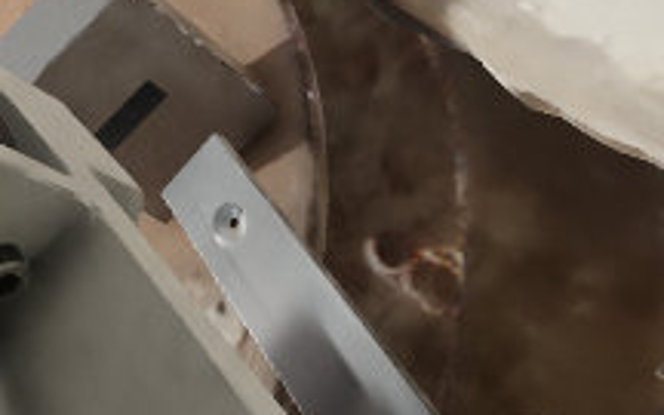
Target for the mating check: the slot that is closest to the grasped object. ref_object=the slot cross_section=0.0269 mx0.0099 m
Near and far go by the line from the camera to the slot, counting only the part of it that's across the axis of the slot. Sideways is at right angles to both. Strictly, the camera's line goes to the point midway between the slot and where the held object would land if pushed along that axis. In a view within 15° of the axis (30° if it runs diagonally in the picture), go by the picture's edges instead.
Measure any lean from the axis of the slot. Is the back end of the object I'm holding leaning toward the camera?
No.
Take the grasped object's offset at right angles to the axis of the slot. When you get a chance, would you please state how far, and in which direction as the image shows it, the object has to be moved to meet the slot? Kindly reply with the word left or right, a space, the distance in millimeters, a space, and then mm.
left 9 mm
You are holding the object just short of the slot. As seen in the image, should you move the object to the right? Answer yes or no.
No
